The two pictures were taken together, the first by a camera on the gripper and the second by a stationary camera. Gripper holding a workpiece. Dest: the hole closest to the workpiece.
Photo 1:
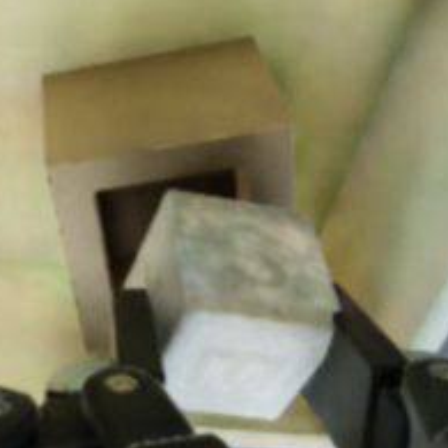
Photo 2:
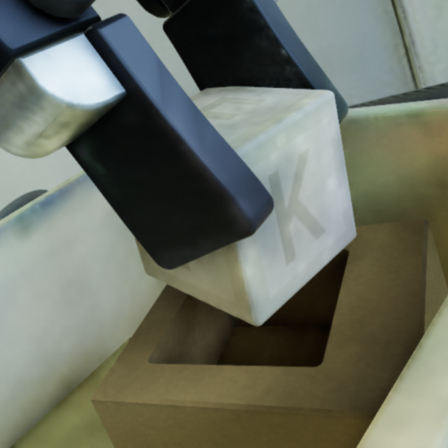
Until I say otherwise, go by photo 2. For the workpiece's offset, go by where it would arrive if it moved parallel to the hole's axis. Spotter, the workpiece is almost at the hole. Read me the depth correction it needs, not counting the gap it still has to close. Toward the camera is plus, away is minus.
+5.9 mm

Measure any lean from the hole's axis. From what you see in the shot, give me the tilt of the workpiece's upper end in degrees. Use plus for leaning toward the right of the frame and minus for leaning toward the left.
6°

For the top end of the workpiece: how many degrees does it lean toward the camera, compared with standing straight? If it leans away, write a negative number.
+5°

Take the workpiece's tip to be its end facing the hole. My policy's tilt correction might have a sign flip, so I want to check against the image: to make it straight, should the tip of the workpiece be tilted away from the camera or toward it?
The tip should be tilted toward the camera.

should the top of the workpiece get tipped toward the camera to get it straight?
no

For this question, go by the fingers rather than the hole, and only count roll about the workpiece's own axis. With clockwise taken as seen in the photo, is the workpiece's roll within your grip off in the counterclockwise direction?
No

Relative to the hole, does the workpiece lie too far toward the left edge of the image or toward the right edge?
It lies too far toward the right edge.

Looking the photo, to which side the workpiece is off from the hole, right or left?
Right

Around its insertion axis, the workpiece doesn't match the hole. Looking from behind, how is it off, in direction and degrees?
Clockwise by 24°

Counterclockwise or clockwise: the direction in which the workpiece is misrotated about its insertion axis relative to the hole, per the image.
clockwise

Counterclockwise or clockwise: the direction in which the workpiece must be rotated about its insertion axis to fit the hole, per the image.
counterclockwise
